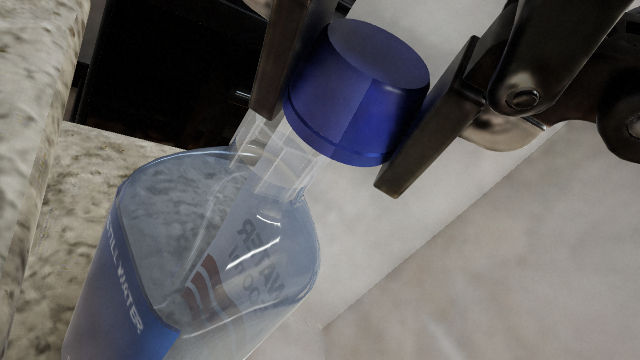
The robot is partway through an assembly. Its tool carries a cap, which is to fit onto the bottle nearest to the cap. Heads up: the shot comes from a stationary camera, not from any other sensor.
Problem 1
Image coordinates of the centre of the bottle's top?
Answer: [296, 125]
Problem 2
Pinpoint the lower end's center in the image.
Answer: [340, 123]
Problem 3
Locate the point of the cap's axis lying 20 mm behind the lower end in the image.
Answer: [376, 57]
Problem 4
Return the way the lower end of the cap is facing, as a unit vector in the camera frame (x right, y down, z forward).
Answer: [-0.37, 0.63, 0.68]
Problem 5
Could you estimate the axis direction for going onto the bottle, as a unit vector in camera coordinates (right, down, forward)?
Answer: [-0.53, 0.65, 0.55]
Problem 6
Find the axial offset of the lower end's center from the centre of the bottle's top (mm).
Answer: 9.4 mm
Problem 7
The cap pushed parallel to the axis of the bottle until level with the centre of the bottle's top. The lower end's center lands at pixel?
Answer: [320, 148]
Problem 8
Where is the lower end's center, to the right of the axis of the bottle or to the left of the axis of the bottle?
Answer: right
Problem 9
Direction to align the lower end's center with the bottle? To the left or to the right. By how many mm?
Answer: left, 9.0 mm
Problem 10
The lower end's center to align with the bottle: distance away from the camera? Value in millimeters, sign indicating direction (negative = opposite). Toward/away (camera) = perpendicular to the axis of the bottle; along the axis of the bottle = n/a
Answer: 2.3
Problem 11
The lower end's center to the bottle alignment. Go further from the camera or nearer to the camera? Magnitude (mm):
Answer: further, 2.3 mm
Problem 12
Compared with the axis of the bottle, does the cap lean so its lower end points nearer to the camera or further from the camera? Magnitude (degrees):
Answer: further, 8.8 deg
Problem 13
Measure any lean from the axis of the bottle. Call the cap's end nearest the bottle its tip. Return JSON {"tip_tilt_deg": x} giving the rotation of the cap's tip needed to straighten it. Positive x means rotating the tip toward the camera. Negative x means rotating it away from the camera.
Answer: {"tip_tilt_deg": 8.8}
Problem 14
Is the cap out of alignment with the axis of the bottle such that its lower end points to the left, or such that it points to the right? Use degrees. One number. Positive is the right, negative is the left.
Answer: 7.2
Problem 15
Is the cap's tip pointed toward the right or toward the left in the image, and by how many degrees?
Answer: Toward the right, 7.2°
